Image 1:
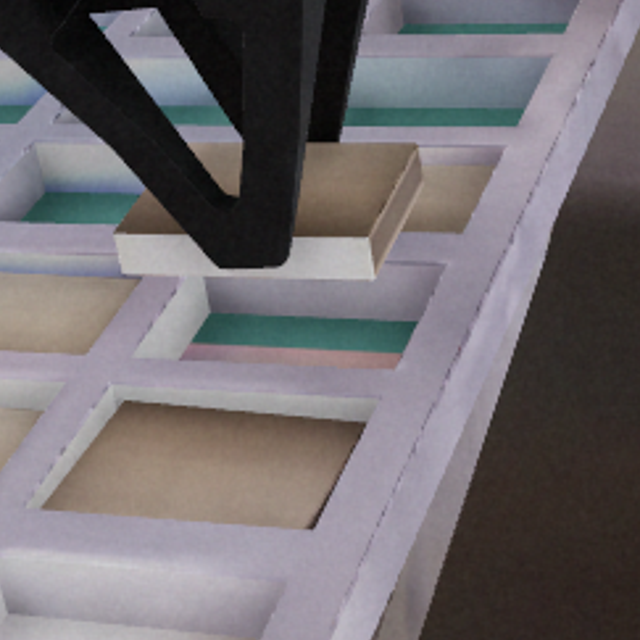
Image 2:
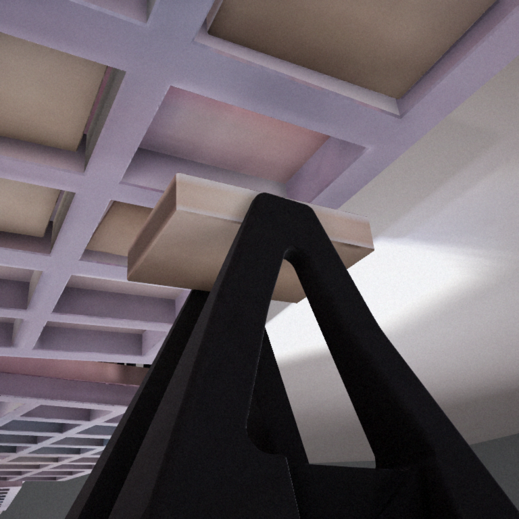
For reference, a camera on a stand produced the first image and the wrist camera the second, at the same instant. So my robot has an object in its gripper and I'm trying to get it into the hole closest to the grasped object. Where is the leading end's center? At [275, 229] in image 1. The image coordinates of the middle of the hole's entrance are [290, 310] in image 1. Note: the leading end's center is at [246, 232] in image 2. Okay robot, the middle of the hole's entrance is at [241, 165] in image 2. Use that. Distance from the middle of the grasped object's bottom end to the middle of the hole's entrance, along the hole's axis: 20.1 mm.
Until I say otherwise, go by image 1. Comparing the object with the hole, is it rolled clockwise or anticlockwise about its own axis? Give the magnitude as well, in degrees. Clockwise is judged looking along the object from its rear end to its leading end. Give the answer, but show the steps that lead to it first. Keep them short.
Across its leading end, its midline runs from [156, 227] to [400, 231]
Matched to the hole, that would run from [156, 227] to [400, 232]
So it's rolled about 1° anticlockwise
Answer: anticlockwise, 1 degree

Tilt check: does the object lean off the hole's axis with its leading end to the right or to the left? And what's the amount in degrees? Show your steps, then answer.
Leading end at [275, 229]
10 mm back along its center line: [267, 186]
If it were straight, that would be at [268, 185]
The difference has a component of 0.7 px to the left
At about 5.05 px/mm, that's 0.7 / 5.05 = 0.1 mm
Its rear end leans asin(0.1 / 10) = 1° that way, so its leading end points to the right
Answer: right, 1 degree

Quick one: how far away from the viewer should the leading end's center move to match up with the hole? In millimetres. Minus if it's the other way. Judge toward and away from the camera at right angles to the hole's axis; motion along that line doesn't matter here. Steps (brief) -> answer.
Image 1: leading end at [275, 229], hole at [290, 310]
Image 2: leading end at [246, 232], hole at [241, 165]
Let g be the gap along the axis, d the offset away from image 1's camera, and s the offset to the right in image 1
s ≈ -0.1 mm
In image 1 it looks 16.4 mm out along the axis: 0.87 g + 0.5 d = 16.4
In image 2 it looks 17.3 mm out along the axis: 0.8 g - 0.59 d + 0.07 s = 17.3
Solving: g = 20.1 mm, d = -2.1 mm
Answer: 2.1

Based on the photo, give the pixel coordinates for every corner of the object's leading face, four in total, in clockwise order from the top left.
[187, 183], [425, 185], [375, 282], [121, 275]

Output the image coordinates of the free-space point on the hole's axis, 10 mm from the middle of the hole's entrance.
[283, 268]

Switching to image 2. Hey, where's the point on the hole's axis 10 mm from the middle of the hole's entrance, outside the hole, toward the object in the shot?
[244, 195]

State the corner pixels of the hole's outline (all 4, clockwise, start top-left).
[169, 85], [367, 147], [290, 219], [119, 182]

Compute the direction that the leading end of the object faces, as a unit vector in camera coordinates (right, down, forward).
[-0.07, -0.90, 0.44]

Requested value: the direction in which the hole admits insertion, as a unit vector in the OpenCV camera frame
[-0.09, -0.89, 0.45]

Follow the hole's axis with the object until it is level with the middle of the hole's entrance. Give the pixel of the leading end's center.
[240, 169]

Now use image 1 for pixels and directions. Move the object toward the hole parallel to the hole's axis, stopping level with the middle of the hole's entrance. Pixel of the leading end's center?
[290, 315]
